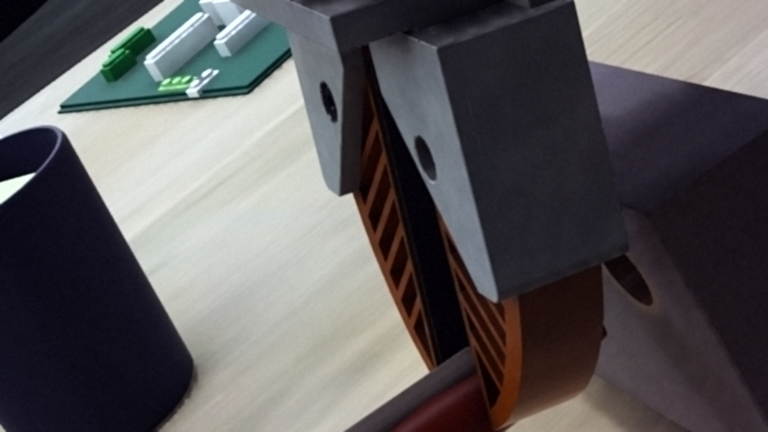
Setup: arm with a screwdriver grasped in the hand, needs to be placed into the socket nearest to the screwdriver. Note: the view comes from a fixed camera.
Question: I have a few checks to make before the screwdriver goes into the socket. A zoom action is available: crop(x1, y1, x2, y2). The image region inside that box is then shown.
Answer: crop(290, 22, 700, 432)
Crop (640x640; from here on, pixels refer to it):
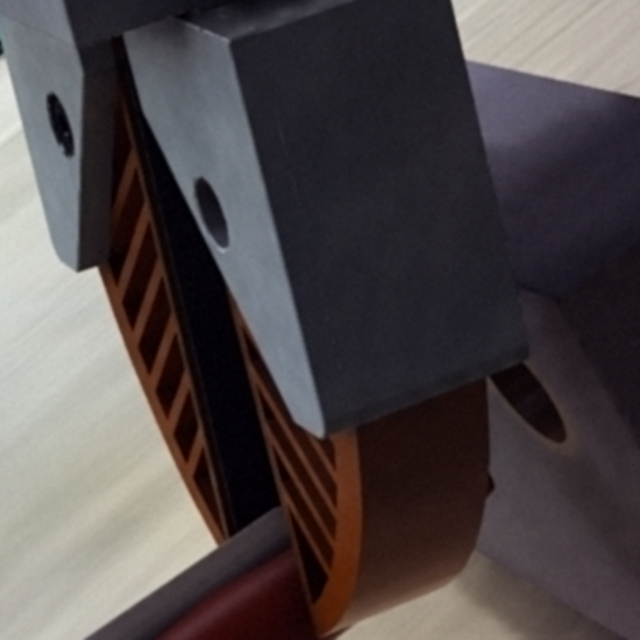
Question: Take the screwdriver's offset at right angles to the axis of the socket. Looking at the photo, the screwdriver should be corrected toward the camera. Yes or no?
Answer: No
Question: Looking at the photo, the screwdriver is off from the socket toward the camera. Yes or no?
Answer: Yes
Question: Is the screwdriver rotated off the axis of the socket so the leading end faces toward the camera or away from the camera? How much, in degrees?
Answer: Toward, 0.8 deg
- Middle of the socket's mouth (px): (518, 386)
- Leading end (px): (478, 458)
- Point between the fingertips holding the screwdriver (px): (374, 557)
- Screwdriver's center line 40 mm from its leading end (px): (245, 617)
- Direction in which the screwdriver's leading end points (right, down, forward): [0.82, -0.55, 0.14]
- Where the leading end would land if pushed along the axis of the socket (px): (545, 410)
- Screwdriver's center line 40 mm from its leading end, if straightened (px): (248, 620)
